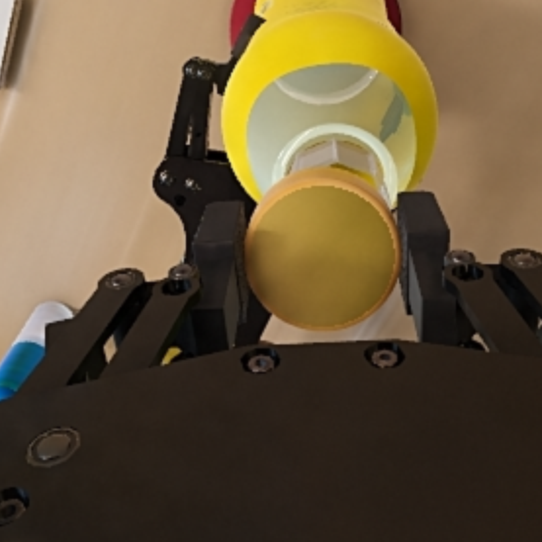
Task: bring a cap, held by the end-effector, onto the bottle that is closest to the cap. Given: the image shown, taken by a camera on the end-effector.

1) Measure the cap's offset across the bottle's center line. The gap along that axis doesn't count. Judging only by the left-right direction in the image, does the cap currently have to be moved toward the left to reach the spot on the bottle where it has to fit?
No

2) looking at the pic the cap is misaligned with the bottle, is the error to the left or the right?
to the left

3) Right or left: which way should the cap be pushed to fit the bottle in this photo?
It should be pushed to the right.

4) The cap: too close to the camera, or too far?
Too close

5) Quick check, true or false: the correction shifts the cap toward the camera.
False

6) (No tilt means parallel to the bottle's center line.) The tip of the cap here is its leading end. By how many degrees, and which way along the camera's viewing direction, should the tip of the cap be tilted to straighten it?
16° toward the camera

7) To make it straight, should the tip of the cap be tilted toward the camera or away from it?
The tip should be tilted 16° toward the camera.

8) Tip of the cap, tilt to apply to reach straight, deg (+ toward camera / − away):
16°
